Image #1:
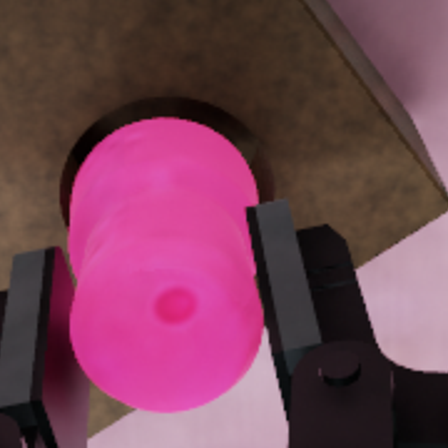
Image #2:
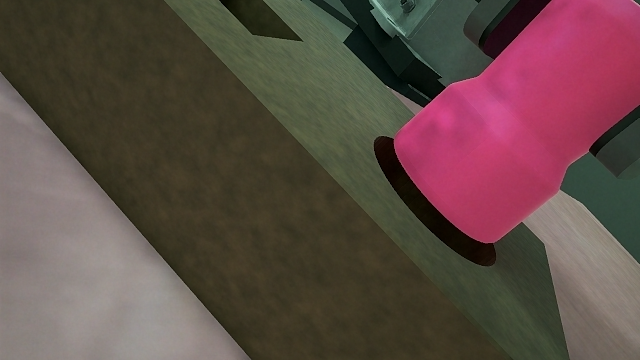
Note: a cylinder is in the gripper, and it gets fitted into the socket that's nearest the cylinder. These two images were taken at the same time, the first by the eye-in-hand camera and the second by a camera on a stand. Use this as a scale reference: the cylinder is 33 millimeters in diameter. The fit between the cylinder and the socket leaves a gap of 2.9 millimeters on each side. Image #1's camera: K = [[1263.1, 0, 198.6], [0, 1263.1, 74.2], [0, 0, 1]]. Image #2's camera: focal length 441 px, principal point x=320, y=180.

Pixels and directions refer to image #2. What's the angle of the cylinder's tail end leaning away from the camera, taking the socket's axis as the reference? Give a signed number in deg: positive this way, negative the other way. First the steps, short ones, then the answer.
If it were straight, the cylinder would be seen about 75° from end-on
It's seen about 77° from end-on
Its tail end leans 77 - 75 = 2° away from the camera, so its leading end points toward the camera
So: 2

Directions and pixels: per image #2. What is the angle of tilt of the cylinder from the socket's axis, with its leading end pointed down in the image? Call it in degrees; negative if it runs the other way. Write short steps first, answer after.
Leading end at x=440, y=189
30 mm back along its center line: x=550, y=95
If it were straight, that would be at x=549, y=94
The difference has a component of 1.8 px down in the image
At about 5.01 px/mm, that's 1.8 / 5.01 = 0.4 mm
Its tail end leans asin(0.4 / 30) = 1° that way, so its leading end points up in the image
So: -1
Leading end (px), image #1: x=164, y=200
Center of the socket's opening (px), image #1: x=167, y=195
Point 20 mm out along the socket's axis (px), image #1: x=170, y=251
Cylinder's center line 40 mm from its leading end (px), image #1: x=166, y=314
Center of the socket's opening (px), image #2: x=435, y=196
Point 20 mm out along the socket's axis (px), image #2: x=504, y=136
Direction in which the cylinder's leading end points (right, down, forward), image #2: [-0.65, 0.65, 0.39]
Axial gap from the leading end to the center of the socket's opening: 1.7 mm
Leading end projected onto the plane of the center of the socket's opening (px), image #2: x=434, y=194
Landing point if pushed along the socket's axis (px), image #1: x=164, y=195

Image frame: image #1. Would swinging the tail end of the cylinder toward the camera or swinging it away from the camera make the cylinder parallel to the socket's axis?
Away
